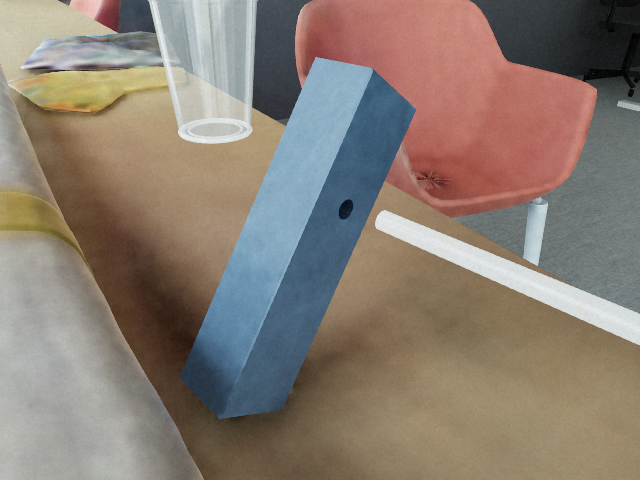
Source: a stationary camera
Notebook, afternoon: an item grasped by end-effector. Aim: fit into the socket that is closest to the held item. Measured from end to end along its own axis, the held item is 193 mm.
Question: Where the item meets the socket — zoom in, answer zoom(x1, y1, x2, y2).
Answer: zoom(330, 130, 530, 330)
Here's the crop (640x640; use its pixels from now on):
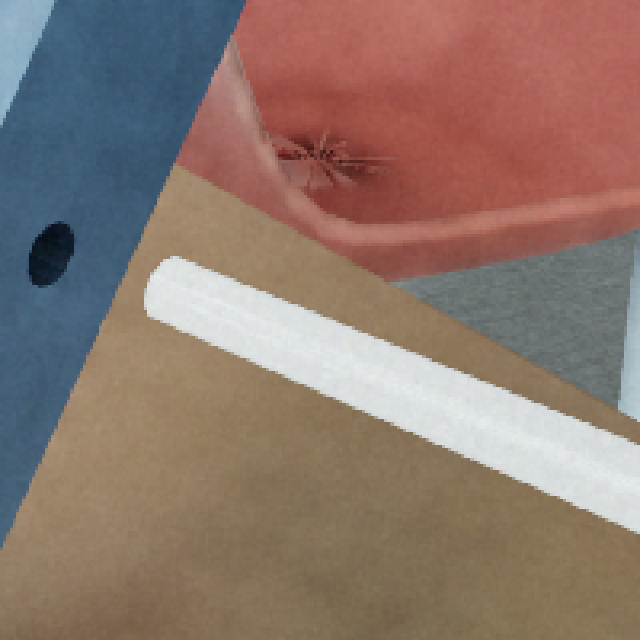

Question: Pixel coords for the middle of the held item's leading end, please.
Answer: (166, 288)

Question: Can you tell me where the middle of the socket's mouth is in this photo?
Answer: (51, 254)

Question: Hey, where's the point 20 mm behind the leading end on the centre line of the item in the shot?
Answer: (356, 368)

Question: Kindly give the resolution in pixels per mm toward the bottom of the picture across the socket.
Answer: 10.4

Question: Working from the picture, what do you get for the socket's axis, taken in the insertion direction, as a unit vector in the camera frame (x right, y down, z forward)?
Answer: [-0.70, -0.37, 0.61]

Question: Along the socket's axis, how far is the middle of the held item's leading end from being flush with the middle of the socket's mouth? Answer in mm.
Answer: 14.6 mm

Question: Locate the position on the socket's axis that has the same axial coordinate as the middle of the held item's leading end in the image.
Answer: (169, 307)

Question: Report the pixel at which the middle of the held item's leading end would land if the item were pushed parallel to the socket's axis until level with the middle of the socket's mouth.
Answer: (46, 235)

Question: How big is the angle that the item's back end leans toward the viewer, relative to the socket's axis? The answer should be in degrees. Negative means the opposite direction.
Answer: 0.8

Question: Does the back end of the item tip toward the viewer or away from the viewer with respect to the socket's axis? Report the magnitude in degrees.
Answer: toward, 0.8 degrees

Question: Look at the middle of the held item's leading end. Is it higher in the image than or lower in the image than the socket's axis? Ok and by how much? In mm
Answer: higher, 1.5 mm

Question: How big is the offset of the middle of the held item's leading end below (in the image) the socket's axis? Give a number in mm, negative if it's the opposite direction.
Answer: -1.5

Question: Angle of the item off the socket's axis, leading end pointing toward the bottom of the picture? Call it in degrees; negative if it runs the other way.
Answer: 0.6

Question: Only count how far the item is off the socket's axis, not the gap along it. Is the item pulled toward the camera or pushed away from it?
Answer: pulled
